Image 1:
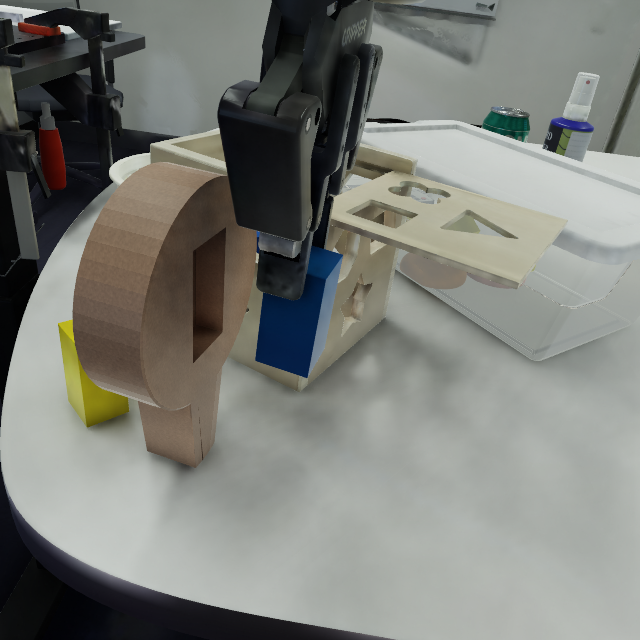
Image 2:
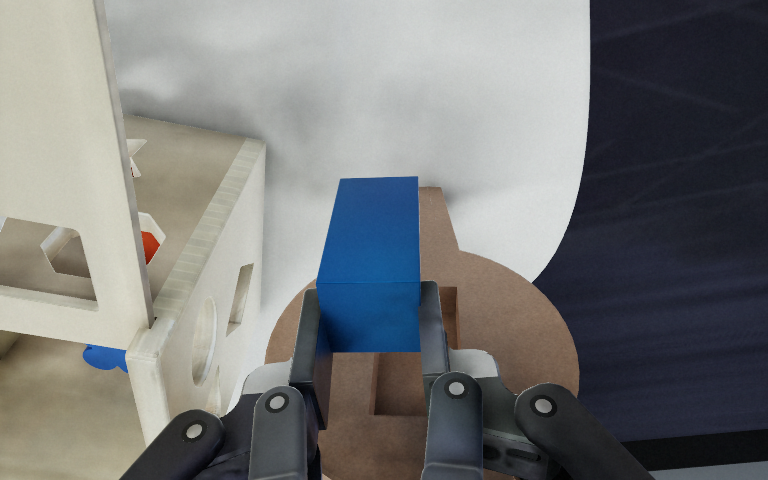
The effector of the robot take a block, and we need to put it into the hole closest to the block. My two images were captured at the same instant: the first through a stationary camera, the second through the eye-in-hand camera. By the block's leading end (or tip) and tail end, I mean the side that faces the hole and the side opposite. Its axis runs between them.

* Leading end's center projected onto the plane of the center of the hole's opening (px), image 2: (384, 340)

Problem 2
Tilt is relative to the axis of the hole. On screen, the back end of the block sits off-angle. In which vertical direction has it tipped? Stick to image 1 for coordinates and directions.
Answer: Down
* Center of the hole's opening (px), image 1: (209, 295)
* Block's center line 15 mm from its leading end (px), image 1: (298, 309)

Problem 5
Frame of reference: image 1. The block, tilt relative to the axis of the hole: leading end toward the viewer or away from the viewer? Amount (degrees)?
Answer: 2 degrees toward

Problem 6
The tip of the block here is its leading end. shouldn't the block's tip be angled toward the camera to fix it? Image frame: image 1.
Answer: no
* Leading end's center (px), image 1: (271, 300)
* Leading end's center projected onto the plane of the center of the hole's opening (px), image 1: (221, 287)

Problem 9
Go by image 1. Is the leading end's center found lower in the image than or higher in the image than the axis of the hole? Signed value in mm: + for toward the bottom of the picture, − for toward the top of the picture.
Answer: -6.0

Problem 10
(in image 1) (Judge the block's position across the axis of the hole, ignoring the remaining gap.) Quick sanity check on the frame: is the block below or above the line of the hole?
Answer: Above
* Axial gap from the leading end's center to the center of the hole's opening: 28.3 mm

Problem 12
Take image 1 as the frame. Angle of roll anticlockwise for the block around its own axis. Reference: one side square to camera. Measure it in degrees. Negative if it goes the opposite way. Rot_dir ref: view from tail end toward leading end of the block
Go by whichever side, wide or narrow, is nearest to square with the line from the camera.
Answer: 33
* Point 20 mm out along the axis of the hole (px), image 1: (245, 306)
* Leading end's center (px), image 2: (379, 289)
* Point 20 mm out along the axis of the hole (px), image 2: (417, 307)
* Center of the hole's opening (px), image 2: (417, 343)
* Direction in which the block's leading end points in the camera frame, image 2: [0.06, 0.80, 0.59]
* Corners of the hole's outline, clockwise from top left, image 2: (380, 286), (456, 286), (465, 417), (368, 415)

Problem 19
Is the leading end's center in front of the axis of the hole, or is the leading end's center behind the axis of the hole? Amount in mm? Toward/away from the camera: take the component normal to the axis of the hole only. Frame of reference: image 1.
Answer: 11.7 mm behind

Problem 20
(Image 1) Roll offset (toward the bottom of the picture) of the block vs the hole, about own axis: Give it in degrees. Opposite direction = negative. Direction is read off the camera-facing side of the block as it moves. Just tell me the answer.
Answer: 1
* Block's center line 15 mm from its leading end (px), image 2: (376, 256)
